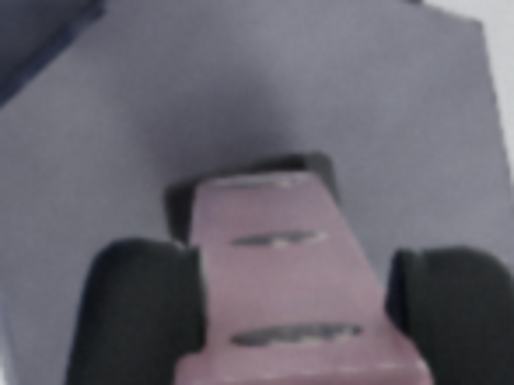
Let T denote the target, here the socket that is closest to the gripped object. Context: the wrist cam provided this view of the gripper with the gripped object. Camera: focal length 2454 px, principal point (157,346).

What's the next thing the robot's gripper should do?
Tilt the gripped object's rear end 10° right, pivoting on its leading end. Turn it 7° counterclockwise, as seen from its rear end. Then guide it straight in.
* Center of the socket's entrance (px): (257,230)
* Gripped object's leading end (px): (260,213)
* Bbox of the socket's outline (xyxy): [158, 144, 355, 317]
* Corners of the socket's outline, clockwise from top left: (158,182), (328,144), (355,278), (187,317)
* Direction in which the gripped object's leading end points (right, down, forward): [0.02, -0.14, 0.99]
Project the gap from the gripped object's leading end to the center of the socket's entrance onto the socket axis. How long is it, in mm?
Hard to tell when looking along the axis: probably 0 to 13 mm. A look from the side would help.
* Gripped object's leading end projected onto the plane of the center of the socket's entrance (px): (259,213)
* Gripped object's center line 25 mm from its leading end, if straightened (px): (317,234)
